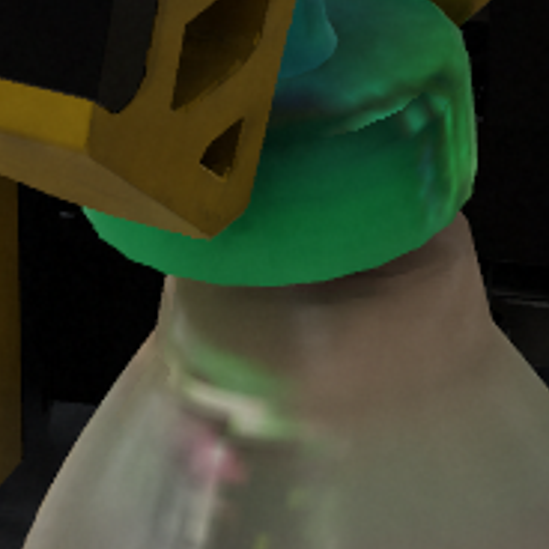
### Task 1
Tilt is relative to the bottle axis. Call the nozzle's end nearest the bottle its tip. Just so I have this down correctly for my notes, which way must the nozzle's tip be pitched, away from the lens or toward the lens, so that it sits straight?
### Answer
Toward
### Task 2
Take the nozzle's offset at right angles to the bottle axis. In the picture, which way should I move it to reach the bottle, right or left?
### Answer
right
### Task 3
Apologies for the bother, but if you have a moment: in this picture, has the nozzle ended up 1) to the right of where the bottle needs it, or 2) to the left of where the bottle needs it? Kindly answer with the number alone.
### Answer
2
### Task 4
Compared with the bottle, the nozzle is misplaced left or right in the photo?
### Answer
Left
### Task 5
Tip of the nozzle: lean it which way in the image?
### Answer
Left
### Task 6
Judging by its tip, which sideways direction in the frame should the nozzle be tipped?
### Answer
Left
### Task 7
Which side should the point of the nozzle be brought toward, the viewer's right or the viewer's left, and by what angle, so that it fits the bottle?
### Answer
The viewer's left, 2°
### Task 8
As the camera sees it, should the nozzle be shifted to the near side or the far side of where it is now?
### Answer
the far side
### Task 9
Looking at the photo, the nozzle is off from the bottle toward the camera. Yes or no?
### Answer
Yes
